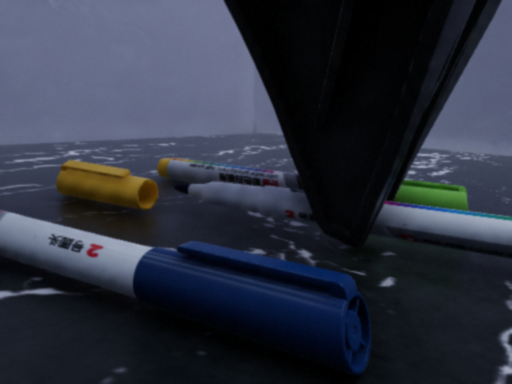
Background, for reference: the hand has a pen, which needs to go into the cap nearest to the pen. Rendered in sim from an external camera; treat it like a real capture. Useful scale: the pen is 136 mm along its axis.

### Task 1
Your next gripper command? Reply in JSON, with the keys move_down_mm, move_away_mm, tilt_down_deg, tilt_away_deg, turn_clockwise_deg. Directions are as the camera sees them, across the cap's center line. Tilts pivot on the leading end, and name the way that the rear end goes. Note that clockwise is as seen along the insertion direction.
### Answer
{"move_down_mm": 4.3, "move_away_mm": -9.5, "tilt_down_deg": 1, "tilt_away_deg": 0, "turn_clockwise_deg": 0}
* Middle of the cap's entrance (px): x=148, y=194
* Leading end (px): x=174, y=187
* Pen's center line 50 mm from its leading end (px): x=301, y=206
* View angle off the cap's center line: 49 degrees
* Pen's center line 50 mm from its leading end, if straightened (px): x=301, y=209
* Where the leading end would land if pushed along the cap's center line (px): x=167, y=185
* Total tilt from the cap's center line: 1 degree
